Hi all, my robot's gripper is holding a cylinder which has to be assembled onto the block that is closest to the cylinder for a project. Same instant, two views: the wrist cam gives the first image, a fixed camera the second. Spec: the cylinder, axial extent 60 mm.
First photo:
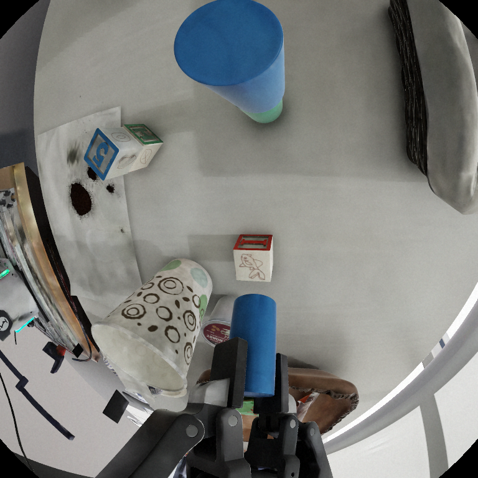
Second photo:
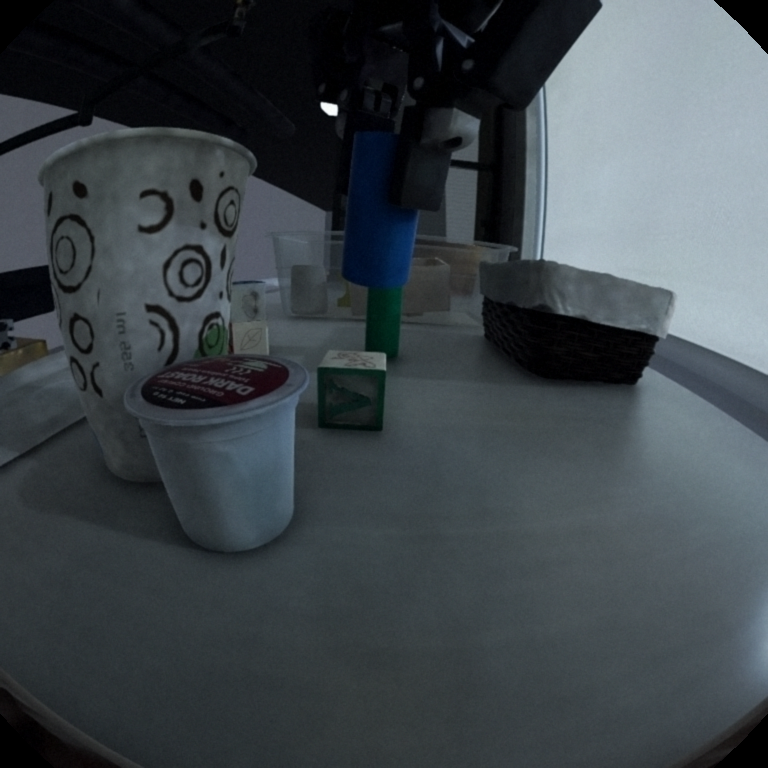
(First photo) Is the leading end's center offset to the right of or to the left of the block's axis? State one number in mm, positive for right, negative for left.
9

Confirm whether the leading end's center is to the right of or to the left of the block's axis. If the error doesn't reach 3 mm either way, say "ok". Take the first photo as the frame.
Right

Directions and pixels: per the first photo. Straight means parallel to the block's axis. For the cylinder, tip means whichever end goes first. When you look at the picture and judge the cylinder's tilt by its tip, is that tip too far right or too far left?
The tip is too far left.

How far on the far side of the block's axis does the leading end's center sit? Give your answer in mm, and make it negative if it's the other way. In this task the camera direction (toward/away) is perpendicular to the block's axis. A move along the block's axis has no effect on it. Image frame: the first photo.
4

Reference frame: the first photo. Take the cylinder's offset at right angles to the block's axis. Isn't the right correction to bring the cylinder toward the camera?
Yes

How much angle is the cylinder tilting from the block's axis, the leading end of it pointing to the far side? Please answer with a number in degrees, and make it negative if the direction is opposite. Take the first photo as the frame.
-15

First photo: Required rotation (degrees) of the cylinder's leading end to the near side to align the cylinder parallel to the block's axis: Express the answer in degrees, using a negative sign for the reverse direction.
-15

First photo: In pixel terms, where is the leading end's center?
(255, 305)

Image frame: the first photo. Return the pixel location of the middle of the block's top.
(252, 266)

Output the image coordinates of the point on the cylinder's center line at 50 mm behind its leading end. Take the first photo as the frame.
(248, 378)

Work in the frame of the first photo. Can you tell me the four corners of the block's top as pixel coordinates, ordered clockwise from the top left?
(232, 249), (270, 250), (270, 282), (235, 280)

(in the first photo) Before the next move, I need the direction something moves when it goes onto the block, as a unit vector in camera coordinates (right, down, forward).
[0.20, -0.43, 0.88]

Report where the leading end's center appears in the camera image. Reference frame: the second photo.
(374, 276)

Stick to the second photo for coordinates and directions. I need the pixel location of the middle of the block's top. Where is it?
(354, 358)

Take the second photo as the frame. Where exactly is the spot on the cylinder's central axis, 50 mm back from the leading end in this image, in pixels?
(388, 160)

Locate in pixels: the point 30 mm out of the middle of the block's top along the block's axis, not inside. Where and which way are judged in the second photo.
(356, 294)

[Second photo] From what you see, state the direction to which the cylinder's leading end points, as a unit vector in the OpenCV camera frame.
[-0.12, 0.80, 0.59]

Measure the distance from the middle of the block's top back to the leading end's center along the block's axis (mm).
39 mm

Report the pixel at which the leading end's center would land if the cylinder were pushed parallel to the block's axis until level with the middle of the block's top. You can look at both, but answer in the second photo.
(370, 363)

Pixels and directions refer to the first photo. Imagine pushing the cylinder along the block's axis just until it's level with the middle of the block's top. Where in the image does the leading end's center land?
(261, 272)

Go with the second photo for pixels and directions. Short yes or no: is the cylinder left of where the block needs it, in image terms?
No

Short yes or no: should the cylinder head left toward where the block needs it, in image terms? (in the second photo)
Yes

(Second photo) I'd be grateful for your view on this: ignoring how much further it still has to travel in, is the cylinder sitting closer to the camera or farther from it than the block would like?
closer

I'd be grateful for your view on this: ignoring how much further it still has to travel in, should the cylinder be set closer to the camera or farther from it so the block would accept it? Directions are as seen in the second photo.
farther
